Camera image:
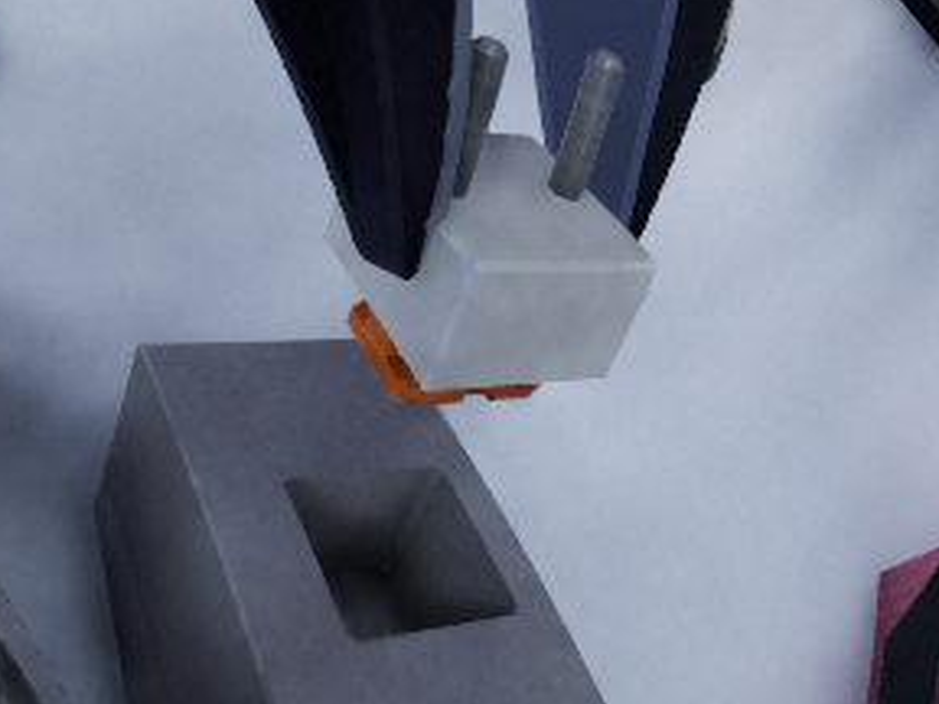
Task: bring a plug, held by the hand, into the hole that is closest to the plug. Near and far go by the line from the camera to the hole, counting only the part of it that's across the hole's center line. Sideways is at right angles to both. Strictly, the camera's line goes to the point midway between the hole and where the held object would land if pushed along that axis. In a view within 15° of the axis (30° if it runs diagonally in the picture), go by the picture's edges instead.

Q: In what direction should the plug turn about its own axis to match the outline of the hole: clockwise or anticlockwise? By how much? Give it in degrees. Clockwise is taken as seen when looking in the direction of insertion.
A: Anticlockwise, 1 degree

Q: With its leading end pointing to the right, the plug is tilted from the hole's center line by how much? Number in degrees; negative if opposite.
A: -1

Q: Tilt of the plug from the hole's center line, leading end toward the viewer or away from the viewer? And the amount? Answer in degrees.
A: Away, 1 degree
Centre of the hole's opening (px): (401, 546)
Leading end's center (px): (443, 357)
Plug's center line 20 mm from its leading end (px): (506, 196)
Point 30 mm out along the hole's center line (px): (494, 359)
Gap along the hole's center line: 30.2 mm
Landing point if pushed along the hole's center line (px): (353, 548)
